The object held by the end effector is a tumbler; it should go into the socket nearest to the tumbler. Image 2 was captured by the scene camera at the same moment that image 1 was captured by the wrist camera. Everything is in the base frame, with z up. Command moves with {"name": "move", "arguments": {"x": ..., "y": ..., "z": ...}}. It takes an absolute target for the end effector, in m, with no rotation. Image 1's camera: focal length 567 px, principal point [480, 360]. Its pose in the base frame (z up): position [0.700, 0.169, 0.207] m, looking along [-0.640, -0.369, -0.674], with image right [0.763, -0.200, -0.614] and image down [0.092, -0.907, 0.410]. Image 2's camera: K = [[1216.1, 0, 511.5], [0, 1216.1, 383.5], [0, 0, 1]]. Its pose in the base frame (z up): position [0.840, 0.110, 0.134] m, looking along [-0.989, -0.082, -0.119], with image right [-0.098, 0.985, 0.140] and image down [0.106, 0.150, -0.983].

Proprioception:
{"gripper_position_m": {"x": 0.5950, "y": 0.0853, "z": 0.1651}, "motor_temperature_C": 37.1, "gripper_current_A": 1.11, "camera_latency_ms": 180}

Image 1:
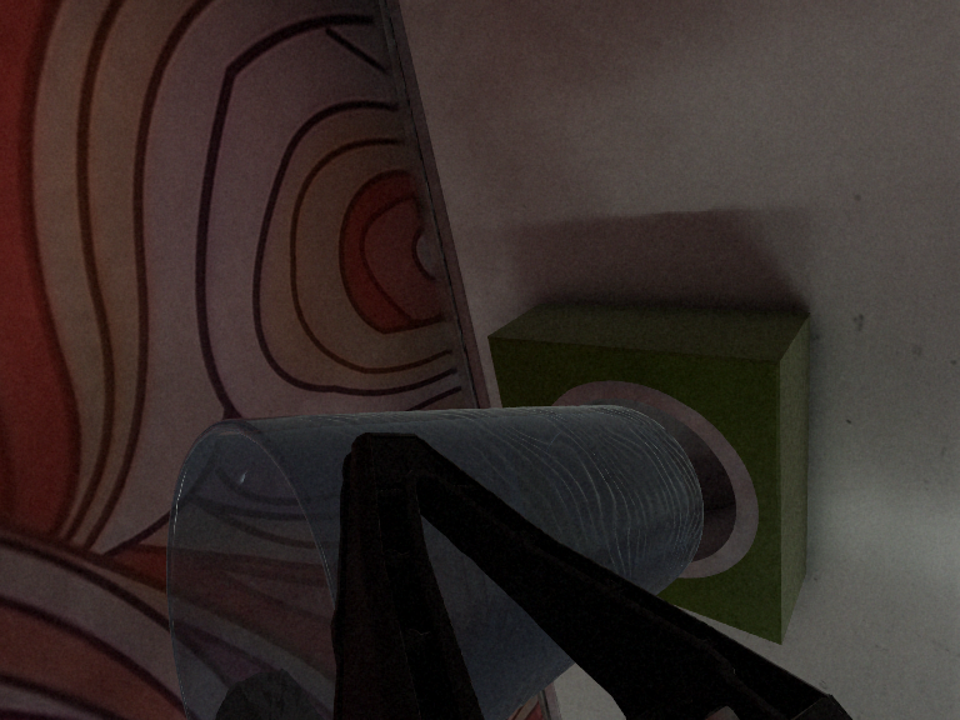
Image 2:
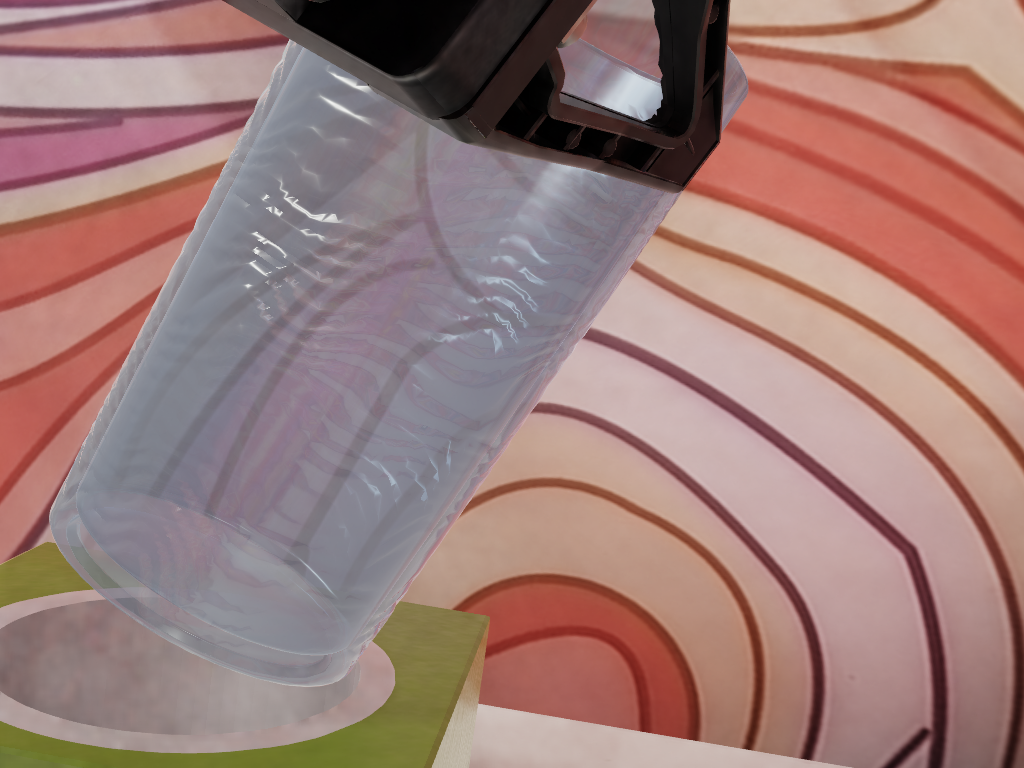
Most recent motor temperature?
37.1 C
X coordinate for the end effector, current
0.5950
